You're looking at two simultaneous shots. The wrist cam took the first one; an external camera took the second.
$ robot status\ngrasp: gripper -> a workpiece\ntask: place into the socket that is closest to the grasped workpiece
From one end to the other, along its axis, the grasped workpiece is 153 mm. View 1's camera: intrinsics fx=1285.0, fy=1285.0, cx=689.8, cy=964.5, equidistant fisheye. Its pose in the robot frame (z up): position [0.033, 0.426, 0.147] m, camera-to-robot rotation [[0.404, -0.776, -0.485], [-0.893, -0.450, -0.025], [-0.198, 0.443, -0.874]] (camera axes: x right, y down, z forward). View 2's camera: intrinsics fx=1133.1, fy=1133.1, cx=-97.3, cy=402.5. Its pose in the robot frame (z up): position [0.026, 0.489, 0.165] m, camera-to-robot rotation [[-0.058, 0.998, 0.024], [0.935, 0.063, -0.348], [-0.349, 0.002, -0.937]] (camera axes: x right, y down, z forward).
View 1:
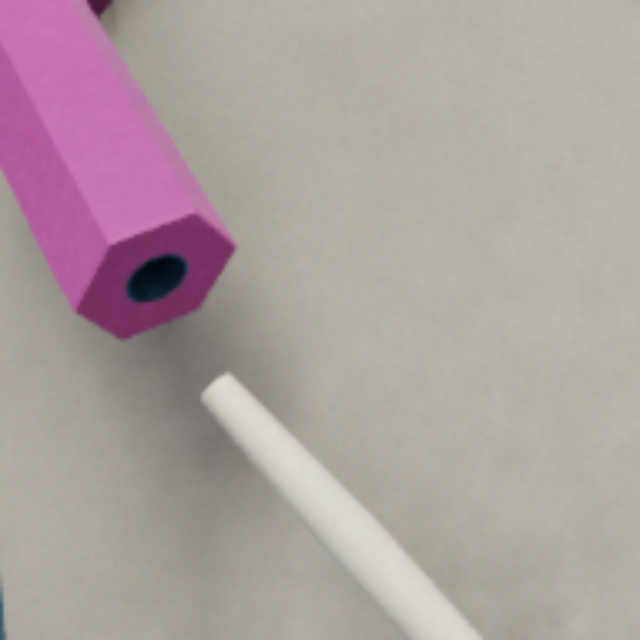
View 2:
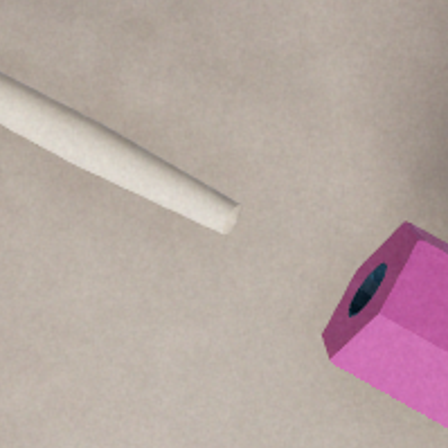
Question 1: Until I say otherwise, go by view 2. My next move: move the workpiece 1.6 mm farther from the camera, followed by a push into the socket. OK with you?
No. Tilt the workpiece's rear end 26° closer to the camera, pivoting on its leading end. Then make that move, and slide it straight in.
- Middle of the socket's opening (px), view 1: x=156, y=278
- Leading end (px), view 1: x=211, y=382
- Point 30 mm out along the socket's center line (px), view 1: x=299, y=526
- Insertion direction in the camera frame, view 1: [-0.53, -0.85, 0.00]
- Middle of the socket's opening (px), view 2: x=367, y=290
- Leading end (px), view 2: x=236, y=221
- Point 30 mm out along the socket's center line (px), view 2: x=96, y=138
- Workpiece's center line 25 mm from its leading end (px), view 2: x=34, y=115
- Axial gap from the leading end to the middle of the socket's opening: 14.5 mm
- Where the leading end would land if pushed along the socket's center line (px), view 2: x=368, y=295
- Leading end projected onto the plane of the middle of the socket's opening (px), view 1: x=148, y=270
